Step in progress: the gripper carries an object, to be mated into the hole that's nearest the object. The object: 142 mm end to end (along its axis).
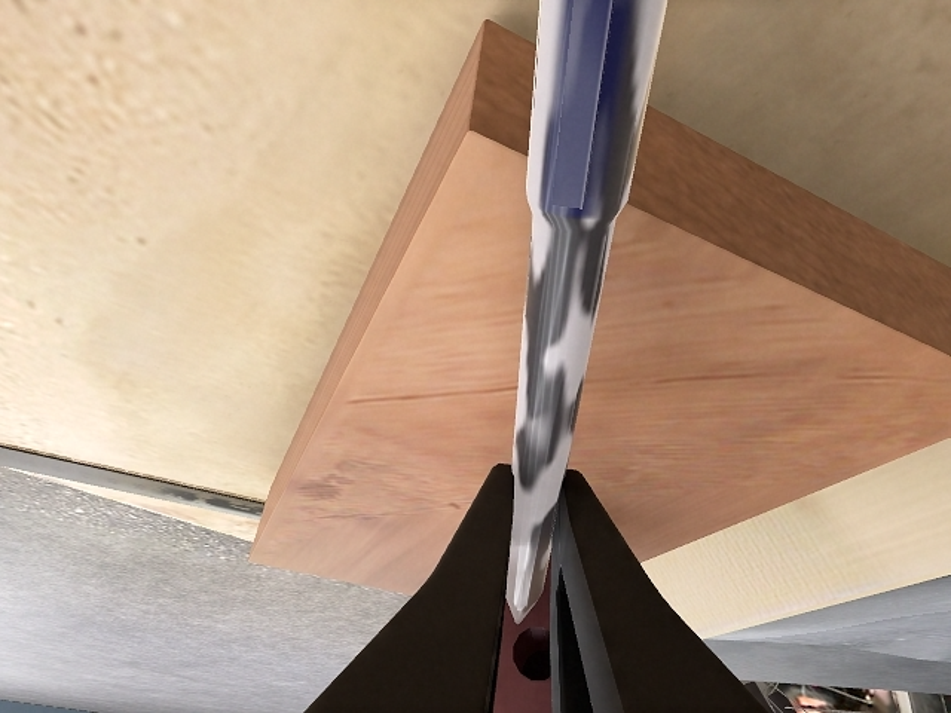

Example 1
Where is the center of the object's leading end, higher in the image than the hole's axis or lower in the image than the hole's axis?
Higher
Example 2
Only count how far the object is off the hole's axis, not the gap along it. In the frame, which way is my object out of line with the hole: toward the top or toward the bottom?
top
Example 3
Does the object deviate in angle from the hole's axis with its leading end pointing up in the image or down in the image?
Down
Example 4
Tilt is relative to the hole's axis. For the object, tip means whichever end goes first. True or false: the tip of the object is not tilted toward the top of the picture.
True
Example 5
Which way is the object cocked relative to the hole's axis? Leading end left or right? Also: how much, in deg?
Left, 9°
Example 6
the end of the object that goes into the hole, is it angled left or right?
left
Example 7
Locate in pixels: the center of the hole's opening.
[537, 653]
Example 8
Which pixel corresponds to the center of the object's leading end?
[517, 621]
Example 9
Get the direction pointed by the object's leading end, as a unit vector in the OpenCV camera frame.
[-0.01, 0.75, 0.66]
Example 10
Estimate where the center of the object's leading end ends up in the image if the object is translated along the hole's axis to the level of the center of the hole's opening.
[519, 627]
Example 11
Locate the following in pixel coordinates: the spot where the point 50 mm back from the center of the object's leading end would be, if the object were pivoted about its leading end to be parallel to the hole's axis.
[488, 536]
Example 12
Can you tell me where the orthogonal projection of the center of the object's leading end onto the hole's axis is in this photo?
[535, 648]
